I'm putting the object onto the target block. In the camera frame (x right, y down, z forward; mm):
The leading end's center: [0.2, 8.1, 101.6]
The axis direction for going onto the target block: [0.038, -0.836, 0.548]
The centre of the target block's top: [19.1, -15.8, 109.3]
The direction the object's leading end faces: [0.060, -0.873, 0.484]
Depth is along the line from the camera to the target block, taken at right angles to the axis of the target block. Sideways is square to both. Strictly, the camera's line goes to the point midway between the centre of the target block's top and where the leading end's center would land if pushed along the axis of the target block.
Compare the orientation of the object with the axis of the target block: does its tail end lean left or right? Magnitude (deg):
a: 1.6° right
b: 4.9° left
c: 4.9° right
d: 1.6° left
d
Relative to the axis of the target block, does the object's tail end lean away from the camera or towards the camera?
away
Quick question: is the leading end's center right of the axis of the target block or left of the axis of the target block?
left
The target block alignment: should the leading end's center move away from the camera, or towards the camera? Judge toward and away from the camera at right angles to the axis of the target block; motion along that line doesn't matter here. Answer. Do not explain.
towards
